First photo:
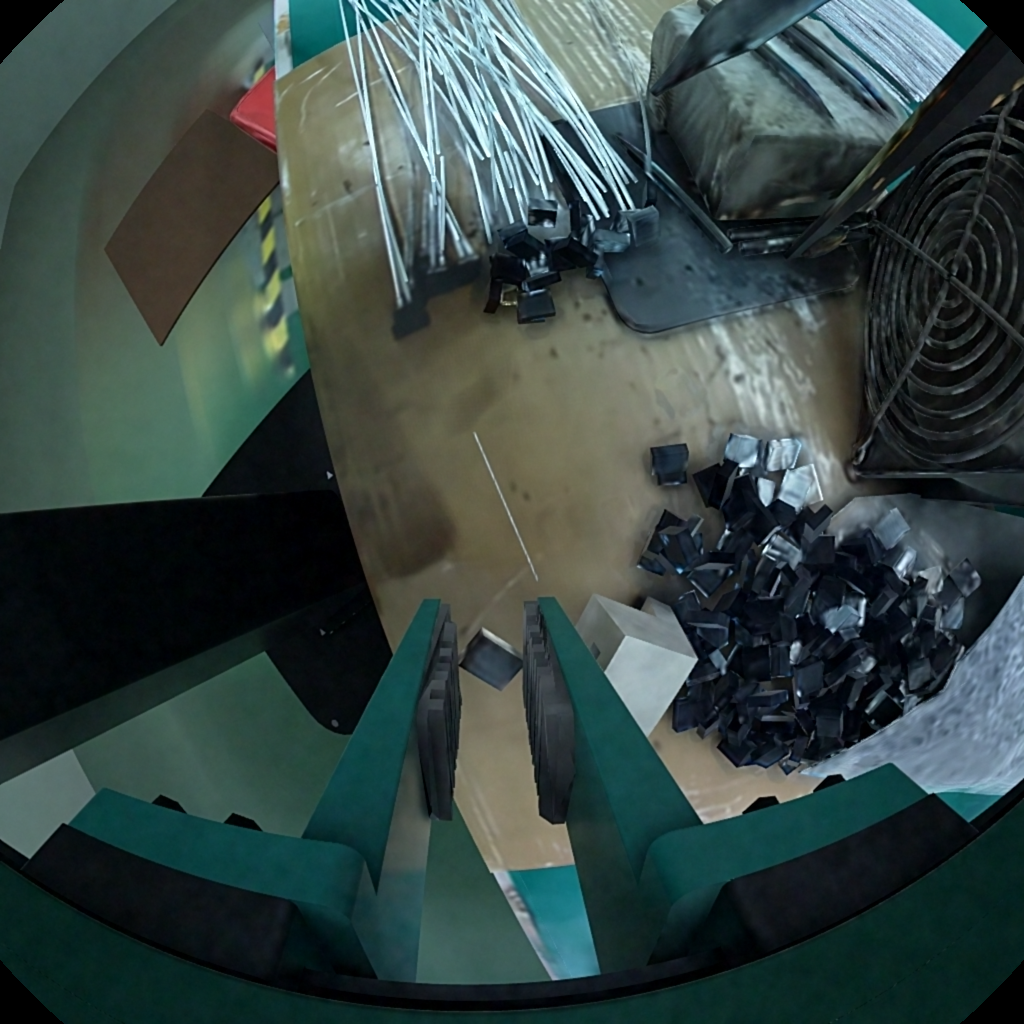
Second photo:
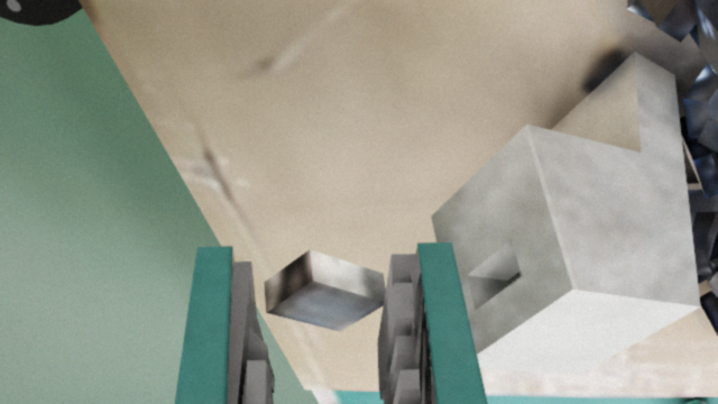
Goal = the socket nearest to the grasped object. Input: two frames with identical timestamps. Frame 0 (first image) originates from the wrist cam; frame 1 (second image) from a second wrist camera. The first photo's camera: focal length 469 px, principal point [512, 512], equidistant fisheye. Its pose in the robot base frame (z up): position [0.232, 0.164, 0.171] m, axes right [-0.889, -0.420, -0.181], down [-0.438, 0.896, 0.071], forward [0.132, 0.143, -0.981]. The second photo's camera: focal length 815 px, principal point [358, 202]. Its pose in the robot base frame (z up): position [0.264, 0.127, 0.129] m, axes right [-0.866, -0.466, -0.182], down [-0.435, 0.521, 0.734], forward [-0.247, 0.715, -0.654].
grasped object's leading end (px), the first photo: [512, 672]
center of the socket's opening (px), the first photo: [586, 664]
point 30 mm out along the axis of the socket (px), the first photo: [481, 629]
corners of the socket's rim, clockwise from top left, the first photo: [593, 641], [600, 652], [579, 688], [574, 676]
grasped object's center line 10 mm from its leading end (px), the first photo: [480, 652]
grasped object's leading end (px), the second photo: [361, 302]
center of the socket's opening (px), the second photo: [493, 275]
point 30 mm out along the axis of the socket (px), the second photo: [308, 250]
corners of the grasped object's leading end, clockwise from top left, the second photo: [336, 302], [383, 273], [387, 303], [340, 331]
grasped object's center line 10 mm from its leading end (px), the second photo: [305, 286]
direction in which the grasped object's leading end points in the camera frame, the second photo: [0.74, 0.29, 0.60]
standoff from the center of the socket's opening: 18.9 mm
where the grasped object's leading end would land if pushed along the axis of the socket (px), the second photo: [470, 314]
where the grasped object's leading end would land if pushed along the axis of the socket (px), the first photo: [577, 692]
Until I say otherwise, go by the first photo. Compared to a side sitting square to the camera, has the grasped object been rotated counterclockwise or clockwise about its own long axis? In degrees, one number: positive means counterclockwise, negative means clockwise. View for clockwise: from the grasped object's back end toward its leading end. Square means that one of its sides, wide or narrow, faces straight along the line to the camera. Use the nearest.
-21.4
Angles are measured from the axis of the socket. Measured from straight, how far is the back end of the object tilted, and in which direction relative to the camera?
4.7°, toward the camera
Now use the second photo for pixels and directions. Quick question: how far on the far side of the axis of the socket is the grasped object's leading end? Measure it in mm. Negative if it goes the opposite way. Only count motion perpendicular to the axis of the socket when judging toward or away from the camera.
4.4
